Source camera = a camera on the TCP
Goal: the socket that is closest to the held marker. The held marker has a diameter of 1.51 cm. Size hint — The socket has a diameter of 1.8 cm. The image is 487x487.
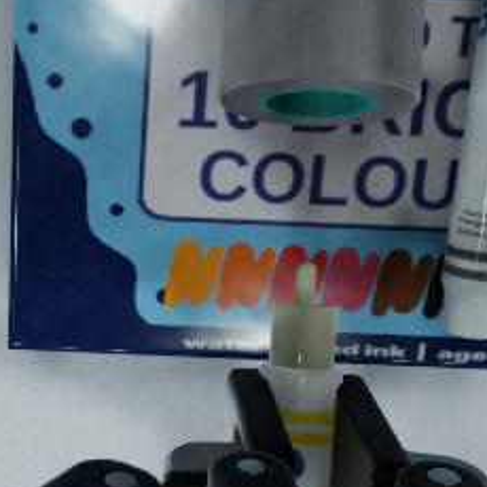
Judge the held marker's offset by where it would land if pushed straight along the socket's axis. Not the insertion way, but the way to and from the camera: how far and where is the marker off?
3 mm too far from the camera
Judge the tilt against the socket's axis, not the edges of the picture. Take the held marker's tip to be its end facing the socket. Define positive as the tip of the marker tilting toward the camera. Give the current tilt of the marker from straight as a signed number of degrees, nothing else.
4
